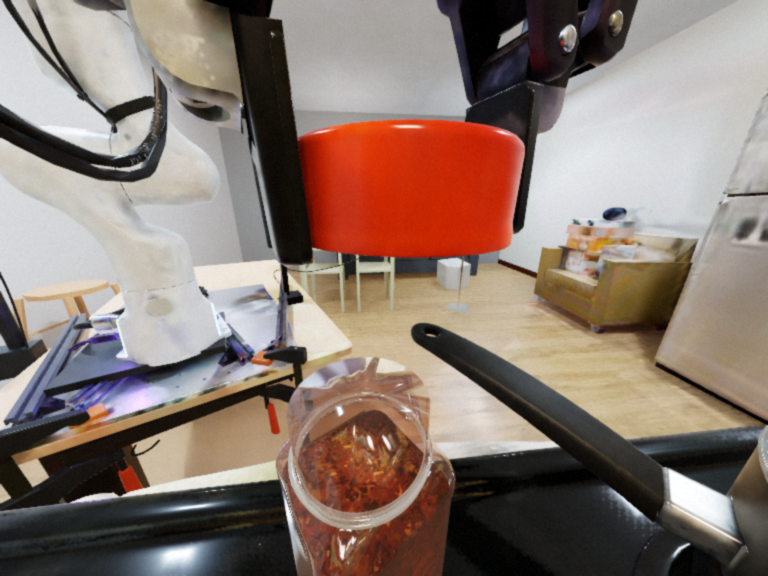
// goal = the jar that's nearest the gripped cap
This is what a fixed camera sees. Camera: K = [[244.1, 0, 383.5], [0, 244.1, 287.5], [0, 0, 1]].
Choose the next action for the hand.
Move the gripped cap 13.8 mm to the left and 1.9 mm away from the viewer. Then slide it straight on.
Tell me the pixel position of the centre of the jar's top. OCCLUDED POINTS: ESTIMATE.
(360, 396)
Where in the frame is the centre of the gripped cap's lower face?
(402, 237)
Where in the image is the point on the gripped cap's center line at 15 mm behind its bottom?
(403, 180)
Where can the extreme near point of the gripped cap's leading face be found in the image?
(417, 258)
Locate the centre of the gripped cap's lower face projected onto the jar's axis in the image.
(354, 237)
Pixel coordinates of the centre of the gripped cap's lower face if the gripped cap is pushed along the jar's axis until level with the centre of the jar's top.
(398, 399)
